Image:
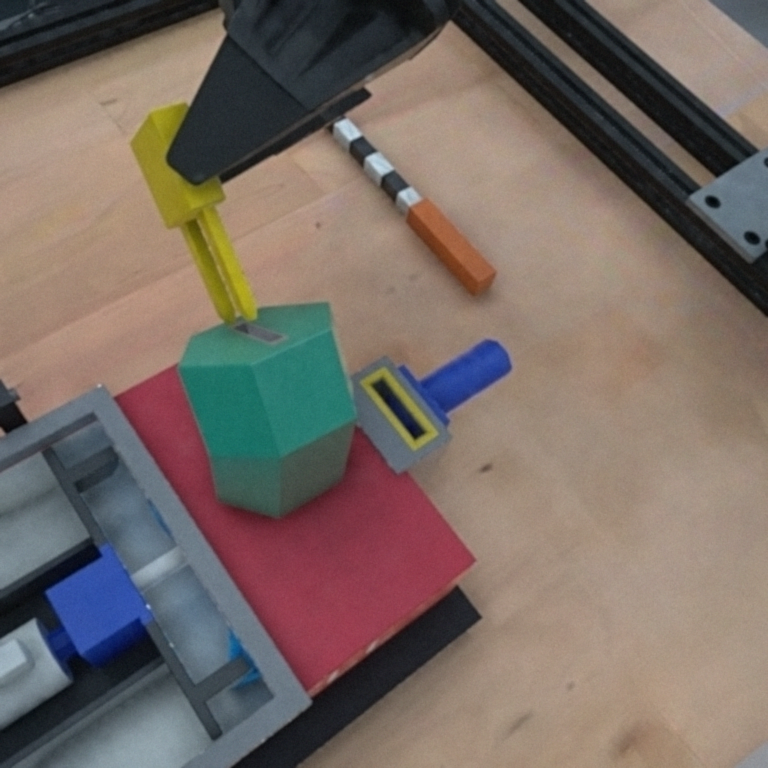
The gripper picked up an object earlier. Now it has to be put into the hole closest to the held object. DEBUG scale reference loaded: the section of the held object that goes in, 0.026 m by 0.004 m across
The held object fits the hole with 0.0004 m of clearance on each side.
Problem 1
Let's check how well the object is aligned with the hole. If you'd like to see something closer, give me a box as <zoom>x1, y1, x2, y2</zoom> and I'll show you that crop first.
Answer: <zoom>30, 110, 380, 460</zoom>
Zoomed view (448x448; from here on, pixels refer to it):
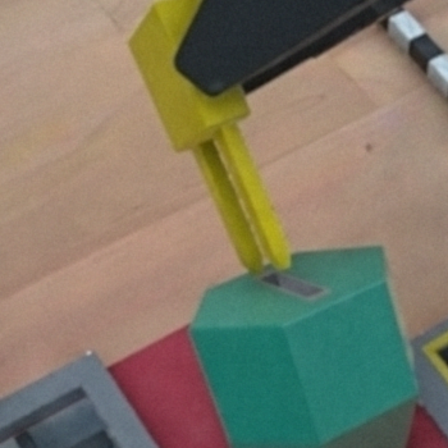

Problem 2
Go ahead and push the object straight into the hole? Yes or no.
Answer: No. Tilt the object's rear end 5 degrees to the right and 13 degrees nearer to the camera, pivoting on its leading end. Shift the object 3.3 mm to the right. Then push it straight in.

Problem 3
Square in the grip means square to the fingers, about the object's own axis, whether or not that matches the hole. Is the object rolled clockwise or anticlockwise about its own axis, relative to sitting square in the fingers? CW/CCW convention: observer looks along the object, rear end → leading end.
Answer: anticlockwise

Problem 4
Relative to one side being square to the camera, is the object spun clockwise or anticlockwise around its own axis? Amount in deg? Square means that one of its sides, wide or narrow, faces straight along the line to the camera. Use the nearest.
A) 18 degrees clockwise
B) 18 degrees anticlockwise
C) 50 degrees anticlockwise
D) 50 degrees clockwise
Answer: B

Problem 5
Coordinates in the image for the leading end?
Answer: (270,271)

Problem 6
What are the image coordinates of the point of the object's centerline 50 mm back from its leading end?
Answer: (181,62)

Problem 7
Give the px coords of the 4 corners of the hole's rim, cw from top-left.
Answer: (258,279), (275,272), (325,289), (306,298)

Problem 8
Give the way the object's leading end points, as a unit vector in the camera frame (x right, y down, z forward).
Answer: [0.36, 0.91, 0.19]

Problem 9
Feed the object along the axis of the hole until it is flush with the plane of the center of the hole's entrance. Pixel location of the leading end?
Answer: (276,288)

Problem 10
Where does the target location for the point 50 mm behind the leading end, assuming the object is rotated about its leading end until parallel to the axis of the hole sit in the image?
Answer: (199,54)
